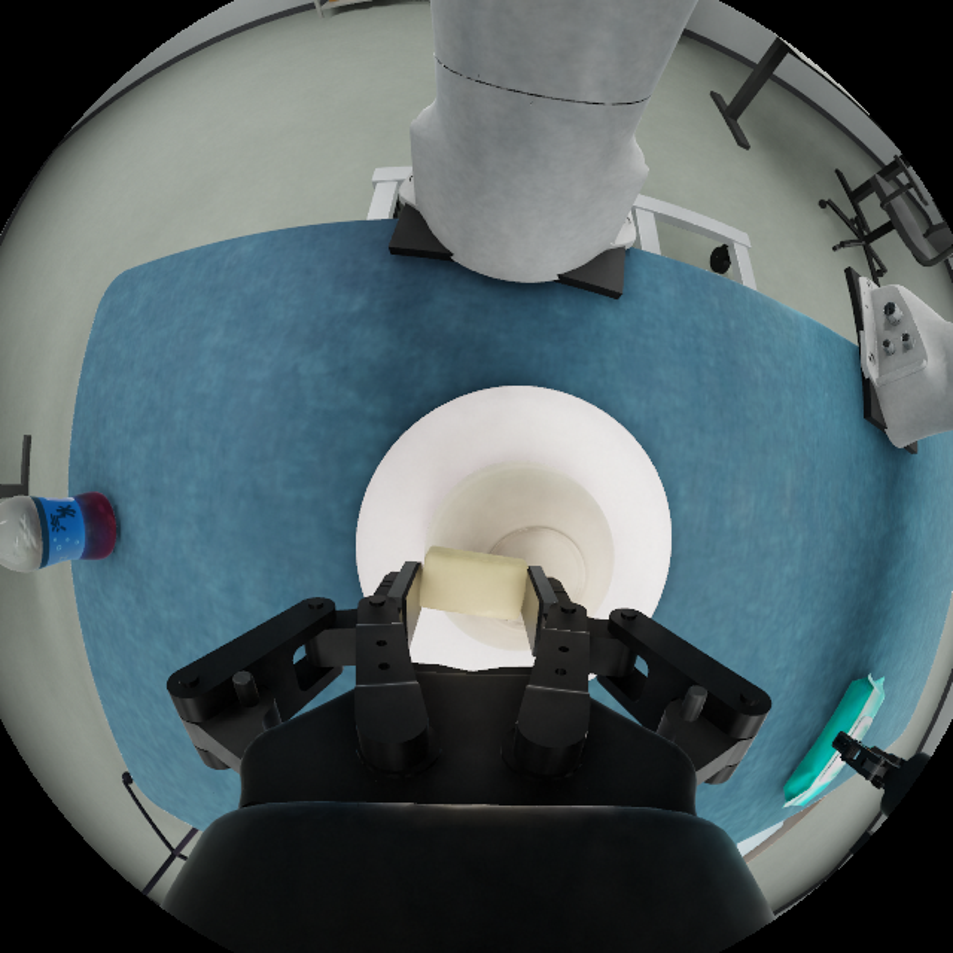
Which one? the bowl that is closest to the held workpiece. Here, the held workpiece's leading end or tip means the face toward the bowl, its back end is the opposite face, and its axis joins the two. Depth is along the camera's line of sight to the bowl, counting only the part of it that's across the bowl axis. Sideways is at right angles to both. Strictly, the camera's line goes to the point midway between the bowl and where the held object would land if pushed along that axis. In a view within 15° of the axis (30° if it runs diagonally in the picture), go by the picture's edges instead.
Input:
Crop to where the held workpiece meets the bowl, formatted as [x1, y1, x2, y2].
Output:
[340, 360, 710, 730]
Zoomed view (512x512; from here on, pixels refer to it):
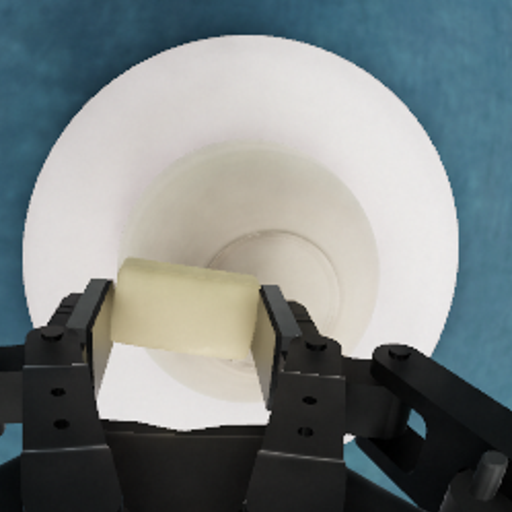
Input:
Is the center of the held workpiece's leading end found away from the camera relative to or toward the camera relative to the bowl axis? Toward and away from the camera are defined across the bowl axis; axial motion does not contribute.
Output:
toward
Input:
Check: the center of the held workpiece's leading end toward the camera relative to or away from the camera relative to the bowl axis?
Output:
toward
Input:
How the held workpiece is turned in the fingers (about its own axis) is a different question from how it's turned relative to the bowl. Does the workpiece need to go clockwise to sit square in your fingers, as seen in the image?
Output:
No
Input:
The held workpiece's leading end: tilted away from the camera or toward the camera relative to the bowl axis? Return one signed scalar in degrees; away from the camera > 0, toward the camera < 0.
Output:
-3.8
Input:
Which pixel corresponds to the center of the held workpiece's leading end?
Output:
[184, 300]
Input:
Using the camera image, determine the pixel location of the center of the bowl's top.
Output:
[269, 303]
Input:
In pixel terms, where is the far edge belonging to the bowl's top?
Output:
[292, 365]
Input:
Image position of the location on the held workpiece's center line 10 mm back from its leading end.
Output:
[184, 311]
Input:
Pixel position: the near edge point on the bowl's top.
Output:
[244, 235]
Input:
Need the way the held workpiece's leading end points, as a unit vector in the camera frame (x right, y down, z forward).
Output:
[-0.01, -0.06, 1.00]
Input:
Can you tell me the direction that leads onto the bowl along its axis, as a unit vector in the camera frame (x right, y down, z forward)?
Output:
[-0.02, 0.01, 1.00]
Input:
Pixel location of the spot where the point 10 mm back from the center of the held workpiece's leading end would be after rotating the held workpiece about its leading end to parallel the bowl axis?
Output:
[185, 309]
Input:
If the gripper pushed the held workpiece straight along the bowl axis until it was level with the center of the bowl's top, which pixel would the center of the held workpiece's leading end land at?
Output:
[184, 294]
